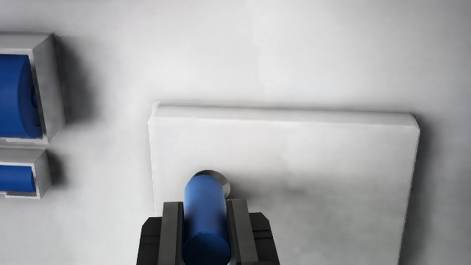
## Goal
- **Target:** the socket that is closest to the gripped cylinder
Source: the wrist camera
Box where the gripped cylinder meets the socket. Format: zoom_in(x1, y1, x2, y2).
zoom_in(140, 95, 310, 265)
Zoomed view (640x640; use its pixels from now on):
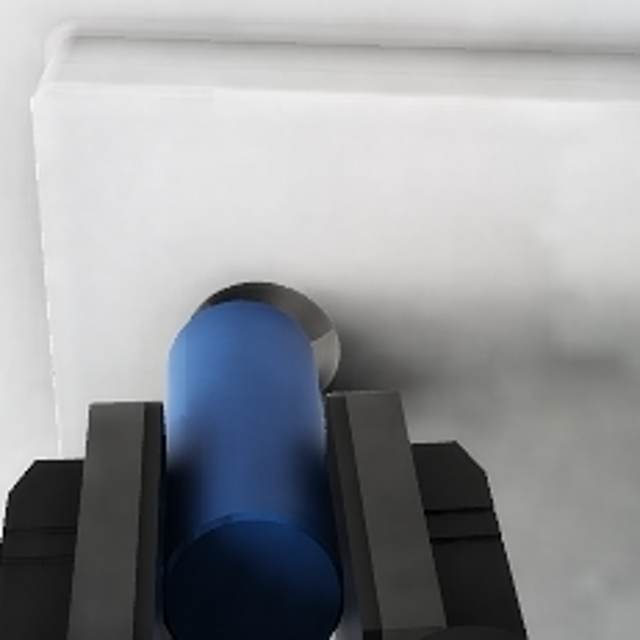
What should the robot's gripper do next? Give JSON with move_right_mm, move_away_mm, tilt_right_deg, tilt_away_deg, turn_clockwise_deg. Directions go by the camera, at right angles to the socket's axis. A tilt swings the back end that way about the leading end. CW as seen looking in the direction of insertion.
{"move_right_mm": 1.8, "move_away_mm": -0.4, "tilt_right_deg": -7, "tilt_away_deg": 11, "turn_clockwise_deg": 0}
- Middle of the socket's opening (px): (262, 349)
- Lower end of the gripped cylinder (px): (241, 367)
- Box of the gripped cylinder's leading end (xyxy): [166, 298, 315, 435]
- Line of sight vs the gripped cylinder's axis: 24°
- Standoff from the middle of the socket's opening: 4 mm
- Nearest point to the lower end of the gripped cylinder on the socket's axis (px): (257, 368)
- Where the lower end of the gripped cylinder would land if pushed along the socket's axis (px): (246, 348)
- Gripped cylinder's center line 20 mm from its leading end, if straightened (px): (215, 477)
